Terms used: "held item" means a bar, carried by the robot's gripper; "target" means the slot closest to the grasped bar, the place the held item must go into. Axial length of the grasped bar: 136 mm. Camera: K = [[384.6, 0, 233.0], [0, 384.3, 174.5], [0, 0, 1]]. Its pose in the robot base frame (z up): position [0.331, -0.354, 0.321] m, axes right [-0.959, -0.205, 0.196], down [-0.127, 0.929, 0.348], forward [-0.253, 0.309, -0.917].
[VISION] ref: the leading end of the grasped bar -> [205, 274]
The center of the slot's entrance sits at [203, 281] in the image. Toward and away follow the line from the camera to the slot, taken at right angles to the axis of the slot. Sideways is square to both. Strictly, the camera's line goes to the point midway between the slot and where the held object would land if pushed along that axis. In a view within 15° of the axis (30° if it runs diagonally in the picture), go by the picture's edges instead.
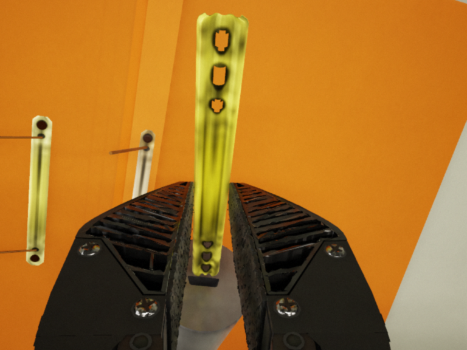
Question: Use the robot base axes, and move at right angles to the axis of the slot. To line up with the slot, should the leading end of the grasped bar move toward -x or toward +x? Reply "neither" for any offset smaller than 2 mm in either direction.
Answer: neither

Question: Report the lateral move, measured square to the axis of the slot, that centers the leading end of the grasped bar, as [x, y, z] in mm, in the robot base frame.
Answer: [0.3, 1.0, 1.8]

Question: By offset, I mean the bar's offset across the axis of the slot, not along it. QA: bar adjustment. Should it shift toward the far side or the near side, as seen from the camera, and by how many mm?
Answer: Near side, 2.0 mm

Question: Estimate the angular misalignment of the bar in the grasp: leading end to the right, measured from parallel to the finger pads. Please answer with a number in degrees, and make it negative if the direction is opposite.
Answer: -1

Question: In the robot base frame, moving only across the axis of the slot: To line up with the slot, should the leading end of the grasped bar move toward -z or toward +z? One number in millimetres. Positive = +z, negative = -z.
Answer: 1.8

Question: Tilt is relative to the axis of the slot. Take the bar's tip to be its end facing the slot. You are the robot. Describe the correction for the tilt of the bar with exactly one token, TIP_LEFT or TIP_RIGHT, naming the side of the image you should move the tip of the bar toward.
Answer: TIP_LEFT

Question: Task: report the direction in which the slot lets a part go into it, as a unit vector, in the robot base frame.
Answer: [0.00, 0.88, -0.48]

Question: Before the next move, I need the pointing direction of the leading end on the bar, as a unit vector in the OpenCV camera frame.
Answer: [-0.09, 0.67, 0.73]

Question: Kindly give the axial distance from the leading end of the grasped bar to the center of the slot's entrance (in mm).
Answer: 3.5

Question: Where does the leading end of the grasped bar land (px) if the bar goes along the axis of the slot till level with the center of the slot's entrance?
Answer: [203, 277]

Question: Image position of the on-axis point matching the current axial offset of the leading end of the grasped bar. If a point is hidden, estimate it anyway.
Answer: [205, 278]

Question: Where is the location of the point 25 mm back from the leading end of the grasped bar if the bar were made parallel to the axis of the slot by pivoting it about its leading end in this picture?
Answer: [217, 249]

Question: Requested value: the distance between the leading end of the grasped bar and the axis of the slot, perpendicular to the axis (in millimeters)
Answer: 2.1
